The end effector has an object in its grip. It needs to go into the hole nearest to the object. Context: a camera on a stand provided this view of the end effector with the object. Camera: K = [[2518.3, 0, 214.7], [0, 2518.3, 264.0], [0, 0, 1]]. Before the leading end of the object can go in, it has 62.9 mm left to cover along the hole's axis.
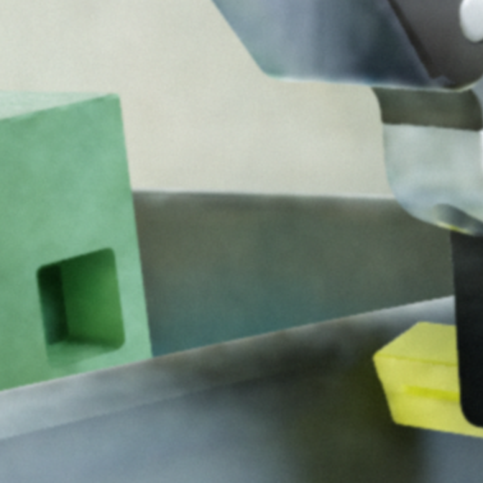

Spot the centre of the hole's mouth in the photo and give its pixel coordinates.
[81, 307]
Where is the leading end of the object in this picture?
[404, 372]
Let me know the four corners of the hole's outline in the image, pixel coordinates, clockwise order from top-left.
[35, 267], [113, 245], [126, 347], [49, 371]
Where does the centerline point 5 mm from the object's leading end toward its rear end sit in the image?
[434, 376]
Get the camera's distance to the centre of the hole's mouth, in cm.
35.8 cm
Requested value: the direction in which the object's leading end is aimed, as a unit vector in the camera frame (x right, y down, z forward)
[-0.67, -0.07, 0.74]
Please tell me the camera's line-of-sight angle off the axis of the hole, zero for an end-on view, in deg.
40
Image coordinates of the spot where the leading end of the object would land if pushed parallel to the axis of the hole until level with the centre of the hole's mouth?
[80, 330]
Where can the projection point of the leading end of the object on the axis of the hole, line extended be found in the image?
[405, 346]
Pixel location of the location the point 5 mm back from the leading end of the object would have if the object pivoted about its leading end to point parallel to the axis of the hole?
[434, 376]
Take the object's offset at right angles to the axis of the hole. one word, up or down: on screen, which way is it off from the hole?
down
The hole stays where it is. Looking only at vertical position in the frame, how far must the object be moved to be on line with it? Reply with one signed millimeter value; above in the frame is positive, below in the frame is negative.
+3 mm
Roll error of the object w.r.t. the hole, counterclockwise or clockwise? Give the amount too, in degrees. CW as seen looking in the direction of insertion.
14° counterclockwise
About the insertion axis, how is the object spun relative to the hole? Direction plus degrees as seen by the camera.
CCW 14°
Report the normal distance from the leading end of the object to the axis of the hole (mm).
3
